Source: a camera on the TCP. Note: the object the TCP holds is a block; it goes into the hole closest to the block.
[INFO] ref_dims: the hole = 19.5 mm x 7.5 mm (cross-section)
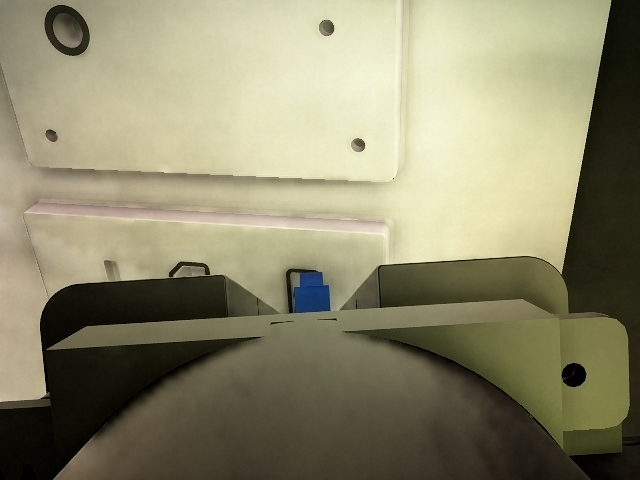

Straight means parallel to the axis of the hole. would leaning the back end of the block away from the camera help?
yes
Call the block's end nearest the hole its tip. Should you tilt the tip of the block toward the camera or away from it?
toward
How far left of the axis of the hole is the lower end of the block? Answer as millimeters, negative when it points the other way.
-1.7
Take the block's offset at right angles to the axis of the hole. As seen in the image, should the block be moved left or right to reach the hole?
Left
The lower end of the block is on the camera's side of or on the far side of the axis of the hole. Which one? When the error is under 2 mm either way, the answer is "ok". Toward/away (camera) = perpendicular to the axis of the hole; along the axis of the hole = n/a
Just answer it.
camera's side
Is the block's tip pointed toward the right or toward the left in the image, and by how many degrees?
Toward the left, 13°
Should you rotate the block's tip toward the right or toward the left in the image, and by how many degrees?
Toward the right, 13°
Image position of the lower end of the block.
(312, 298)
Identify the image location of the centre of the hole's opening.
(305, 301)
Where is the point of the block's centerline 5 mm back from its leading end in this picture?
(313, 307)
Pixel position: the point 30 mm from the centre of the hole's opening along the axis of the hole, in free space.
(280, 365)
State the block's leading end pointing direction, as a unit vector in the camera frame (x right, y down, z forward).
[-0.04, -0.47, 0.88]
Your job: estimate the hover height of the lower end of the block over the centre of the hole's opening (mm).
4.7
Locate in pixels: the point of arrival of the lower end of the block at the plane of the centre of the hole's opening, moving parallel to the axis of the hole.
(315, 289)
